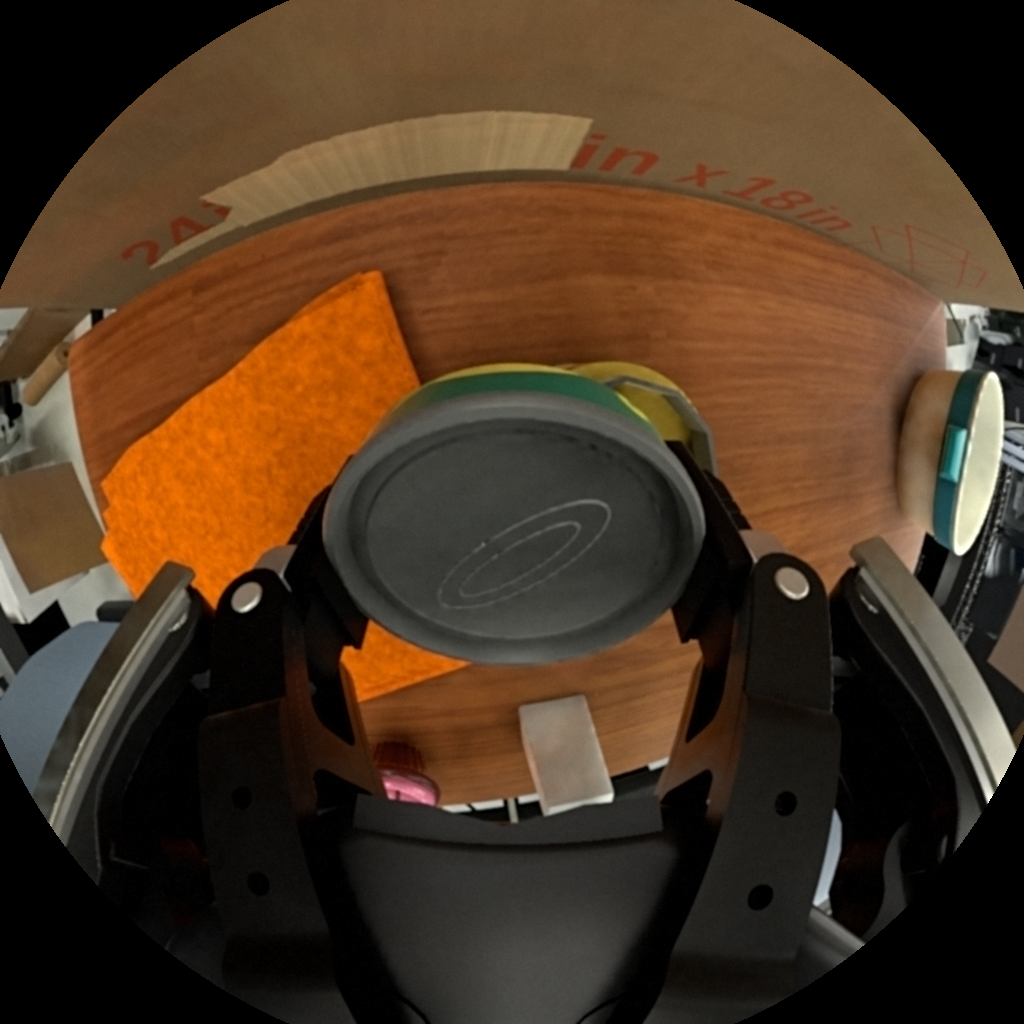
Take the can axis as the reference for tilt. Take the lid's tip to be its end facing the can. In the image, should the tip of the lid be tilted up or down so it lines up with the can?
down
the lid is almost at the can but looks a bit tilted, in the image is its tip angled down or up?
its tip is angled up.
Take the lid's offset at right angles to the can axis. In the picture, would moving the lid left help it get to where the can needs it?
No
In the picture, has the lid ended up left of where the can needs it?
Yes
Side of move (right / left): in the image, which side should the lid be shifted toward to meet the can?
Right
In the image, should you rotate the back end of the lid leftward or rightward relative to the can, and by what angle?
Rightward, 8°
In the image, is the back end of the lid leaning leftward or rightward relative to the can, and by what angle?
Leftward, 8°
